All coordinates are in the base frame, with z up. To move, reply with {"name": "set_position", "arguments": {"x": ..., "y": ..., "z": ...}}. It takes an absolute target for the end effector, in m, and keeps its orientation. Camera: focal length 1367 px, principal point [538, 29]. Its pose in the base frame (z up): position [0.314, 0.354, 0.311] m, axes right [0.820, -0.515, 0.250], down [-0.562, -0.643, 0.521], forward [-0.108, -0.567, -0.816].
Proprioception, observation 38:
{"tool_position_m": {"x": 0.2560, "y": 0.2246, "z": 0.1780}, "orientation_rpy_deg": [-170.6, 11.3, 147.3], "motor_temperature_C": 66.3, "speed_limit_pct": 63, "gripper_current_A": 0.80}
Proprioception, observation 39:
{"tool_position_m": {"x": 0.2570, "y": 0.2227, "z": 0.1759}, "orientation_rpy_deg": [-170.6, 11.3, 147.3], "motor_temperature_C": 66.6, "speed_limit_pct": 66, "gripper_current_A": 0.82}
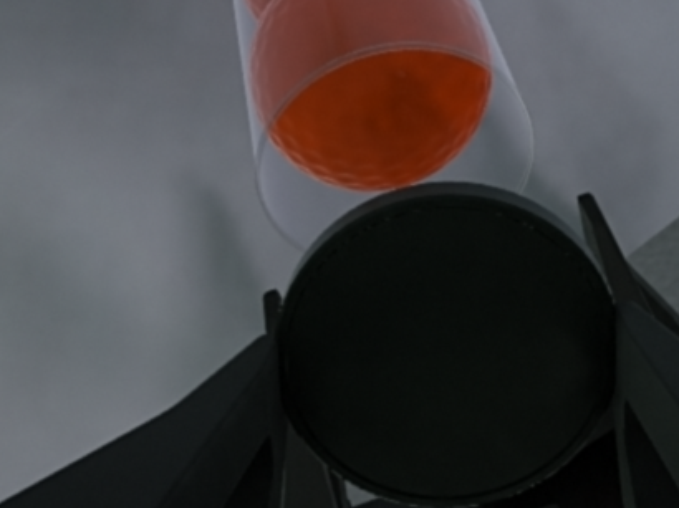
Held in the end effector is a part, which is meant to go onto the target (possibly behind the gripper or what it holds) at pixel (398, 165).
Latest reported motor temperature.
66.6 C

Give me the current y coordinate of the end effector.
0.2227

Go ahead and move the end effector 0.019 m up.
{"name": "set_position", "arguments": {"x": 0.2570, "y": 0.2227, "z": 0.1949}}

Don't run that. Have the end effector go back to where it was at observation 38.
{"name": "set_position", "arguments": {"x": 0.2560, "y": 0.2246, "z": 0.1780}}
